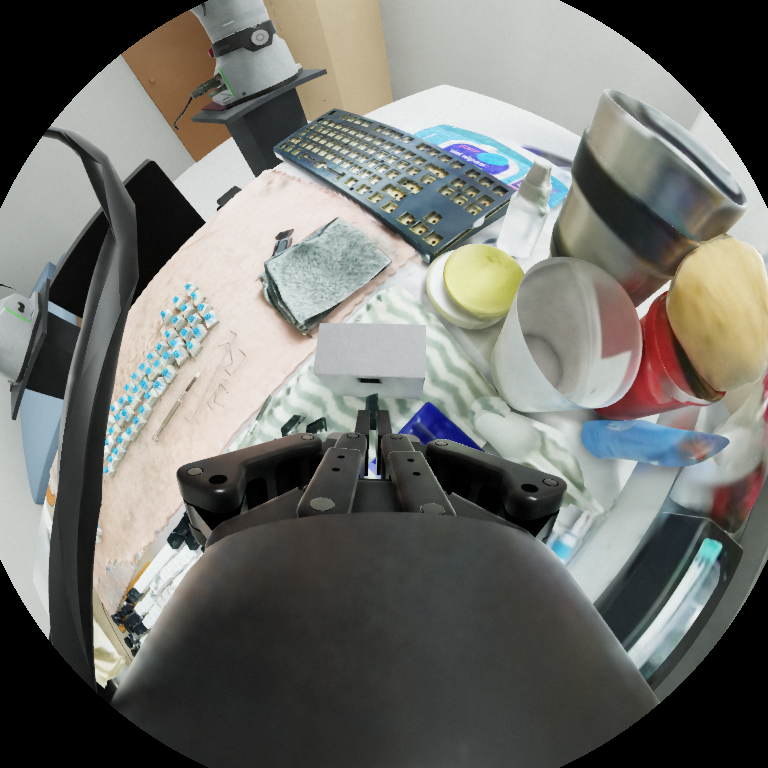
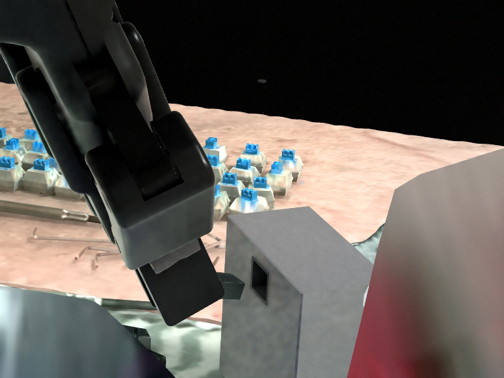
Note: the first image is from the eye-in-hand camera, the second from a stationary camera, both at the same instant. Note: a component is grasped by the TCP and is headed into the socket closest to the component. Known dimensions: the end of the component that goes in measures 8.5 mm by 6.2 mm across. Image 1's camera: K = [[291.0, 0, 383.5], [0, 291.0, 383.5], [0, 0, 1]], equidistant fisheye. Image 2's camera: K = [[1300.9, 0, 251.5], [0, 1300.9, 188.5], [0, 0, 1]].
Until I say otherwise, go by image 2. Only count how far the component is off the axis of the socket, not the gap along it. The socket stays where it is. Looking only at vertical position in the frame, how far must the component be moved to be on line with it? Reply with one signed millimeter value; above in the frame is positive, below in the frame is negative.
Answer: +2 mm
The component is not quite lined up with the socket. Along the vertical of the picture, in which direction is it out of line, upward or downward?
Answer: Downward
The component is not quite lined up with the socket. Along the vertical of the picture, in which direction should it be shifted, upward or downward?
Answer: Upward
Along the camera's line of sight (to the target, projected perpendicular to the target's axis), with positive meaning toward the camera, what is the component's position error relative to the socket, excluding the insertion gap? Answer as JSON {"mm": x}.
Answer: {"mm": 3}
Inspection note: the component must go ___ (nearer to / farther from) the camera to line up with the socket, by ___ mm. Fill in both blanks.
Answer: Farther from, 3 mm
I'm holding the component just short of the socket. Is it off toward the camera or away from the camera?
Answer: It's off toward the camera.
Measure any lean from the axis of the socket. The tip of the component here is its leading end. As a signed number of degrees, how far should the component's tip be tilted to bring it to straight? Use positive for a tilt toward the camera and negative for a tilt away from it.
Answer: +8°
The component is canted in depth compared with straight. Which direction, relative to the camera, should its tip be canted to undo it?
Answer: Toward the camera
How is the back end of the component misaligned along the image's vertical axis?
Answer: Tilted up
